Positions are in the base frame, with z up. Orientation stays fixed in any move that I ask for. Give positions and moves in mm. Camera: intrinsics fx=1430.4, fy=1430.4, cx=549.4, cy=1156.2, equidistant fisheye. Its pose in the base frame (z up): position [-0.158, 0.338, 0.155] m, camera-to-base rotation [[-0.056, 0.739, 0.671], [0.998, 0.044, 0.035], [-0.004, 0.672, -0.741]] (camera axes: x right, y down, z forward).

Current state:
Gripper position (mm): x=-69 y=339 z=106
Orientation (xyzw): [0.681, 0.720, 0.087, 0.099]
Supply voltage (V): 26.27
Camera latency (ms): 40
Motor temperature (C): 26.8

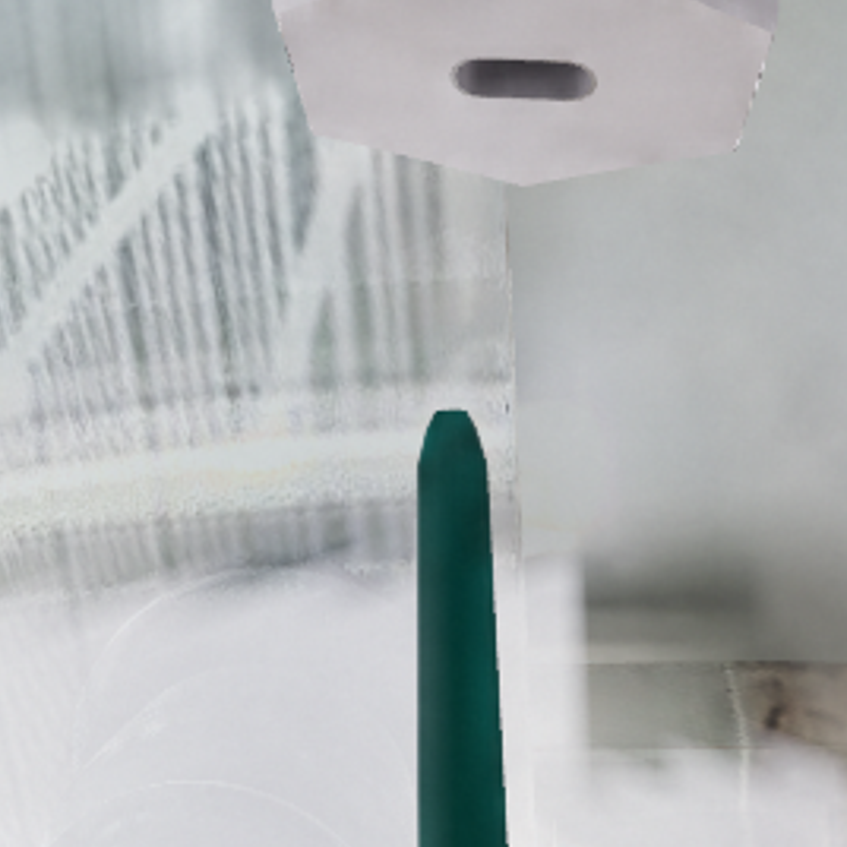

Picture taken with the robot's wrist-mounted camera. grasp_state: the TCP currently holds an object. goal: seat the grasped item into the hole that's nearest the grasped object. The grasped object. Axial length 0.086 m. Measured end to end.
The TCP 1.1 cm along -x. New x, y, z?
x=-80 y=339 z=106
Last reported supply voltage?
26.27 V
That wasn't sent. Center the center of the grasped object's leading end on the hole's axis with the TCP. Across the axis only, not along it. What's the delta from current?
x=-2 y=3 z=4
